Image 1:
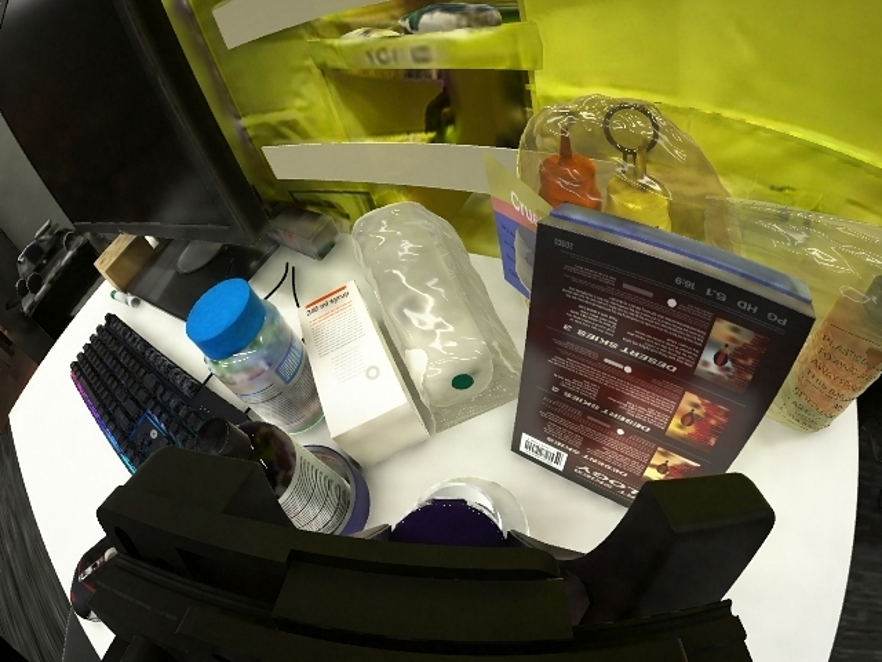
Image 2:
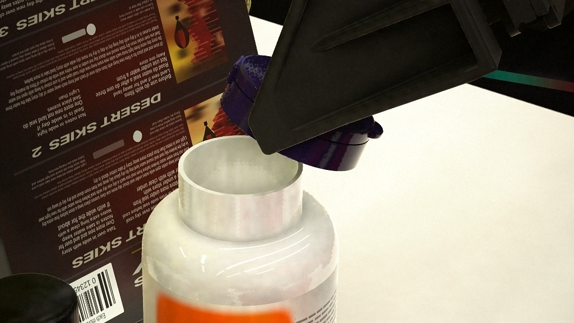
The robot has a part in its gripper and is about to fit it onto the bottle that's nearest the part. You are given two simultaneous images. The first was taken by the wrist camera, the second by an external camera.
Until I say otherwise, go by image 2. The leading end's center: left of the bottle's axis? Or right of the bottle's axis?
right

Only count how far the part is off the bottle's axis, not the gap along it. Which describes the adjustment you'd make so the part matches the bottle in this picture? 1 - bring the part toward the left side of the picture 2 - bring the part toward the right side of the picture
1

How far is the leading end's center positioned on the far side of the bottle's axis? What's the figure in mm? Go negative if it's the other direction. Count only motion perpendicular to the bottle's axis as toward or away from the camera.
-2.3

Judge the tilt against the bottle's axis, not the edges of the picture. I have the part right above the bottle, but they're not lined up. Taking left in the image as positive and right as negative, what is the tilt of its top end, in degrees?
-24°

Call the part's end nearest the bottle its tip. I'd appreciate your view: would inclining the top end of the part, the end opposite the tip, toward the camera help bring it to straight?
Yes

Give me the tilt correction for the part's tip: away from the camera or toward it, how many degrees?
Away from the camera, 8°
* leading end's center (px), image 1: (447, 552)
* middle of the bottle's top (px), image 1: (454, 523)
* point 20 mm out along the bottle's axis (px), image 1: (444, 513)
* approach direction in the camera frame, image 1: [0.22, 0.61, 0.76]
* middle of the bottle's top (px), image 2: (240, 165)
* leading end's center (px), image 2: (289, 130)
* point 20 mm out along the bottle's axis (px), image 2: (240, 109)
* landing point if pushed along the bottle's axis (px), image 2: (288, 169)
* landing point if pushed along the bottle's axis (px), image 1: (454, 556)

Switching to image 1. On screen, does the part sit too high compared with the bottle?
No

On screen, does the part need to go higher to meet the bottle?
Yes
